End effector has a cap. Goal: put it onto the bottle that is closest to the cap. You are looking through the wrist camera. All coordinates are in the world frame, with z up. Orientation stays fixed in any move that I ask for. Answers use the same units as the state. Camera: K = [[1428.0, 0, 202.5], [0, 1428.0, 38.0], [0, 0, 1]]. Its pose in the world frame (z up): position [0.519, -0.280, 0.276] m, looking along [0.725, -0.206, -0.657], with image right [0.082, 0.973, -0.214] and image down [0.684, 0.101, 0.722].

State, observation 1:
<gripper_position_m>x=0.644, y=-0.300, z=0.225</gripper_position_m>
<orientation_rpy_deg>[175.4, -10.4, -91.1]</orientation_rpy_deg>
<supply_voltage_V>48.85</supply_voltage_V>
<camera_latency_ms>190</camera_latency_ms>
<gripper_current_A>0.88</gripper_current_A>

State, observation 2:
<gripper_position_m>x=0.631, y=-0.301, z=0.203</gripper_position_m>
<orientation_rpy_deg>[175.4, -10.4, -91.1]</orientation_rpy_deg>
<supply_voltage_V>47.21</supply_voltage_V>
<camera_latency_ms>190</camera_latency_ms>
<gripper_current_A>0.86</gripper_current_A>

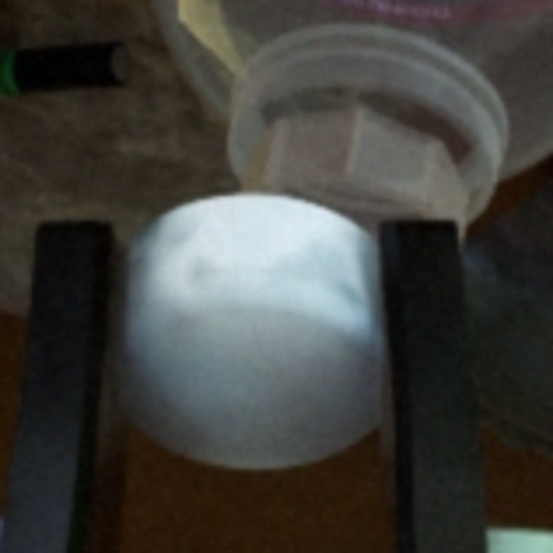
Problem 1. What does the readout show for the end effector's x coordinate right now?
0.631
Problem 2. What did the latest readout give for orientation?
[175.4, -10.4, -91.1]
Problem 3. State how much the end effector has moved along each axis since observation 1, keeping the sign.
x=-0.013, y=-0.001, z=-0.022
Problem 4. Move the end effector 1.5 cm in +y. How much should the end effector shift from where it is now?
x=0.000, y=0.015, z=0.000
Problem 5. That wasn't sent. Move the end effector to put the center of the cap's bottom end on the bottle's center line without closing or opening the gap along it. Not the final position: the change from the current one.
x=-0.002, y=0.008, z=0.000
